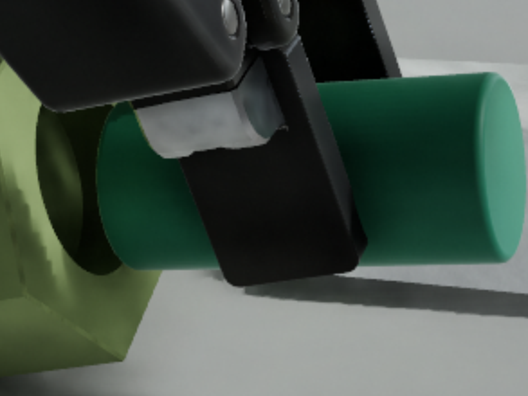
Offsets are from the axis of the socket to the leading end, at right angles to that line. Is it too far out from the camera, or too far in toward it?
Too far out from the camera, 5.0 mm.
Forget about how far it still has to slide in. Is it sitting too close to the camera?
No
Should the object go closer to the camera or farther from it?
Closer
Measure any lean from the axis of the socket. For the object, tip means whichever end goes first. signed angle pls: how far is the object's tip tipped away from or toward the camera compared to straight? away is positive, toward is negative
-2°
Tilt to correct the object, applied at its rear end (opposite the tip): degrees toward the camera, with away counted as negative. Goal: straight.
2°
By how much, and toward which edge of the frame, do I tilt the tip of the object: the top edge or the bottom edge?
7° toward the bottom edge
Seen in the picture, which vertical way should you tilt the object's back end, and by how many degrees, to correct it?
Up, 7°
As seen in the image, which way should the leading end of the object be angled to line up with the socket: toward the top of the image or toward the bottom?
bottom
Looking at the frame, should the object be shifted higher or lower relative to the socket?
Higher
